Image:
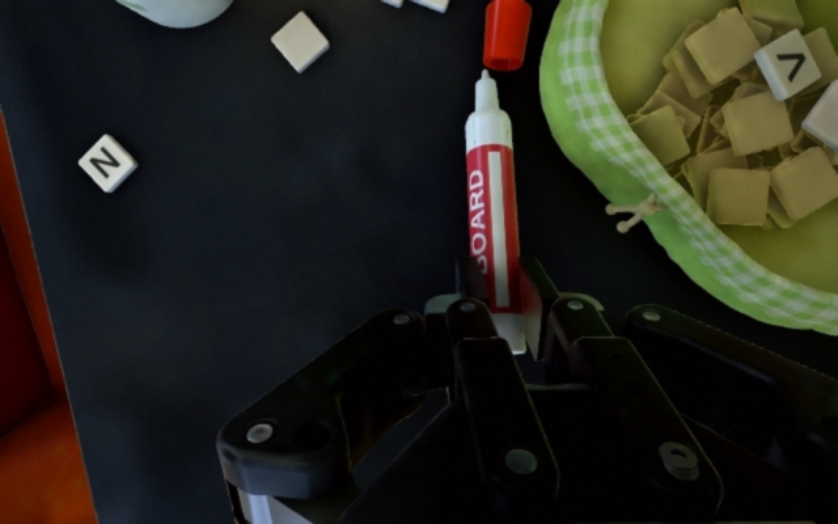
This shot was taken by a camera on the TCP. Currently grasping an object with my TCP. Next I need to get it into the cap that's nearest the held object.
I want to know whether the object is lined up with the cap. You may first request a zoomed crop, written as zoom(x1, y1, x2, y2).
zoom(400, 20, 540, 160)
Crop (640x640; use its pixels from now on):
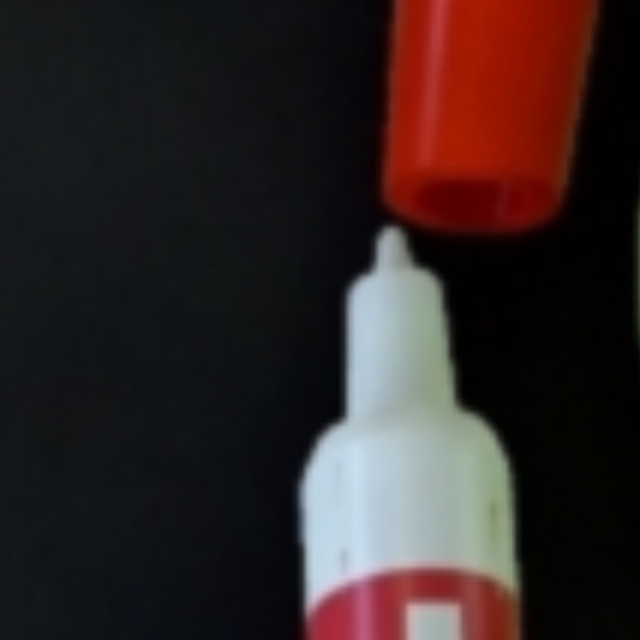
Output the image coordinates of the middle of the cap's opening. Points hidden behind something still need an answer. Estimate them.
(472, 201)
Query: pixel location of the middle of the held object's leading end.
(391, 232)
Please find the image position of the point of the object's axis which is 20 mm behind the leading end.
(402, 430)
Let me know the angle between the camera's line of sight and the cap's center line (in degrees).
69
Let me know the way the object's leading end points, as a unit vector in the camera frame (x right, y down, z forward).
[-0.01, -0.97, 0.24]
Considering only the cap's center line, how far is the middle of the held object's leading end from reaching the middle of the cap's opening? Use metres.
0.0045 m
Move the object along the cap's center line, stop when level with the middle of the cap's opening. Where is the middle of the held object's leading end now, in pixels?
(397, 181)
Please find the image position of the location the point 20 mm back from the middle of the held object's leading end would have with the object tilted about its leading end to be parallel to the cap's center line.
(365, 456)
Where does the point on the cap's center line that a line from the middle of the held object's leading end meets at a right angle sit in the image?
(466, 251)
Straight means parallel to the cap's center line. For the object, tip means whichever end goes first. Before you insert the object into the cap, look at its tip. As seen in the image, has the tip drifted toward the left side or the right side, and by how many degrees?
The left side, 9 degrees
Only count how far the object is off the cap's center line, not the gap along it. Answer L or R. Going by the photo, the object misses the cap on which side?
L
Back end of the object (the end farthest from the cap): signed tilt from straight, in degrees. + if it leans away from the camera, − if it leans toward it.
-16°
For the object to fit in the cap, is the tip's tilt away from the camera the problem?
Yes
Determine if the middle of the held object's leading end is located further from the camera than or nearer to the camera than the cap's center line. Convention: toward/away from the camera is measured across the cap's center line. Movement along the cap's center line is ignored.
Nearer
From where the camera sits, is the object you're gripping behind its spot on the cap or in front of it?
In front
